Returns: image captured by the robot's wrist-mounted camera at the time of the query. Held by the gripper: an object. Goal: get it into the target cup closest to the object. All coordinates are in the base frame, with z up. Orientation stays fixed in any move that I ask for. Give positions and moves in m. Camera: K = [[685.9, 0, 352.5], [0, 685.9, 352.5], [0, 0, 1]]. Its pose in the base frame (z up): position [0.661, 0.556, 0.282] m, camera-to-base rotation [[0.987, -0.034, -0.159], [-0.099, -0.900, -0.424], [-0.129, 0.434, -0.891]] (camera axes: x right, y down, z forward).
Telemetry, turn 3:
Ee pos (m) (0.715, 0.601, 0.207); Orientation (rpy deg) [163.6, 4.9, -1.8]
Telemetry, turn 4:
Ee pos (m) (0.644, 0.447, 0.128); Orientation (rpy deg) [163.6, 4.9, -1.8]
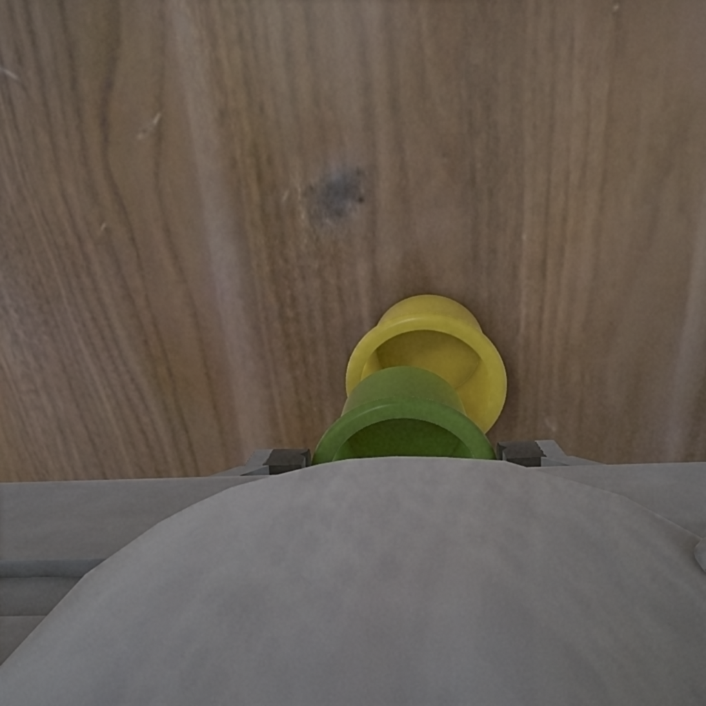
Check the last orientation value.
[163.6, 4.9, -1.8]
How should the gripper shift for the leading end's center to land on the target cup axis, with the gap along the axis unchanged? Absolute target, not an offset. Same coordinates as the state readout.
(0.650, 0.447, 0.128)
